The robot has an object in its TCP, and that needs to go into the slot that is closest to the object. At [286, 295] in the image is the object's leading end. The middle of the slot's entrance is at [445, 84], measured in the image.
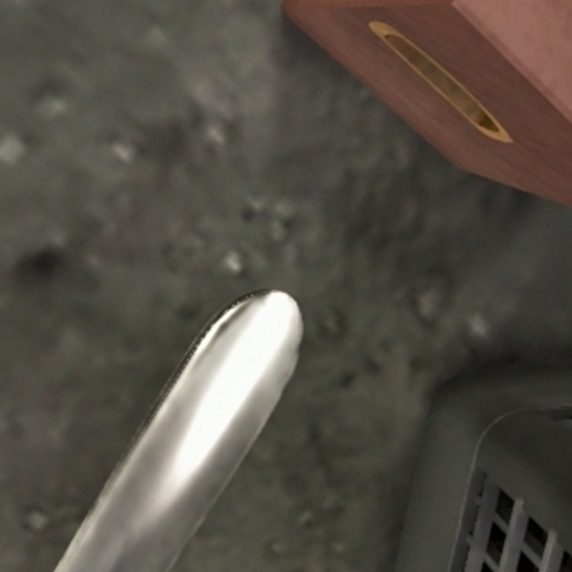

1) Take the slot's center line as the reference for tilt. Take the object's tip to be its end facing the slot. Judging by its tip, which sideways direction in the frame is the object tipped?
Left
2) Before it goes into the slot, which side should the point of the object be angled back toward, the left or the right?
It should be angled back toward the right.
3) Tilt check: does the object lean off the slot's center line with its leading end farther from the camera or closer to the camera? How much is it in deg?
Farther, 11 degrees
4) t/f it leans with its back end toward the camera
true
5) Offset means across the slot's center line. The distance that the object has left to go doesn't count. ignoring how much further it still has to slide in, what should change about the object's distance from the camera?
make it farther
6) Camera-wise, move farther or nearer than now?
Farther
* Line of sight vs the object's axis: 83 degrees
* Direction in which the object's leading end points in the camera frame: [0.54, -0.83, 0.13]
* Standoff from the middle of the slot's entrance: 29.7 mm
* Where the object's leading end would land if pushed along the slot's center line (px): [451, 84]
